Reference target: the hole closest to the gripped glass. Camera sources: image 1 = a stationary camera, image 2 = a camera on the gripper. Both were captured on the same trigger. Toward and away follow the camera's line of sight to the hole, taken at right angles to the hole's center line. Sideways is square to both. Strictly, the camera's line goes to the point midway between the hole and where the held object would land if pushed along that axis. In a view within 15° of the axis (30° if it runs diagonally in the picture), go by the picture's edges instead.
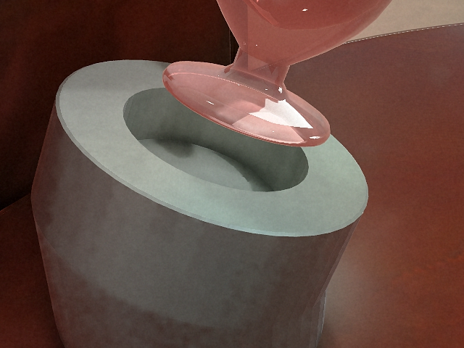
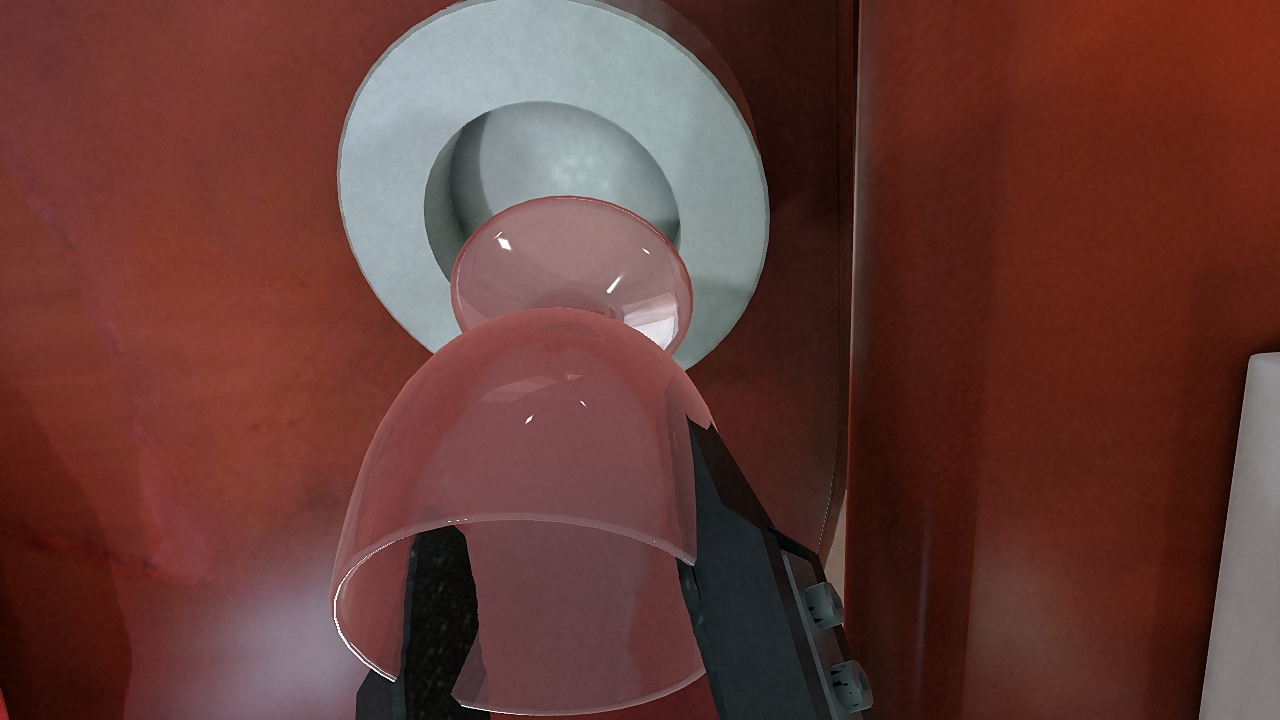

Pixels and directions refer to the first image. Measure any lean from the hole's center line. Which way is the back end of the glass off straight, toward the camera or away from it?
Away from the camera, by 7.0°.

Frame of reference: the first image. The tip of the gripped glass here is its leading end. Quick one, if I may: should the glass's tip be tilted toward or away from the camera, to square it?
Away

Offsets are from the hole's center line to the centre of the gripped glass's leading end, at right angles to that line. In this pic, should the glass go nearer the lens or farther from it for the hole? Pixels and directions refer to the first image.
Nearer

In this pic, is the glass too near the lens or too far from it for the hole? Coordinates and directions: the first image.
Too far

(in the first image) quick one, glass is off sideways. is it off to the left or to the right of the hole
to the right

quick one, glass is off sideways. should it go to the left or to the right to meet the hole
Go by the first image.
to the left
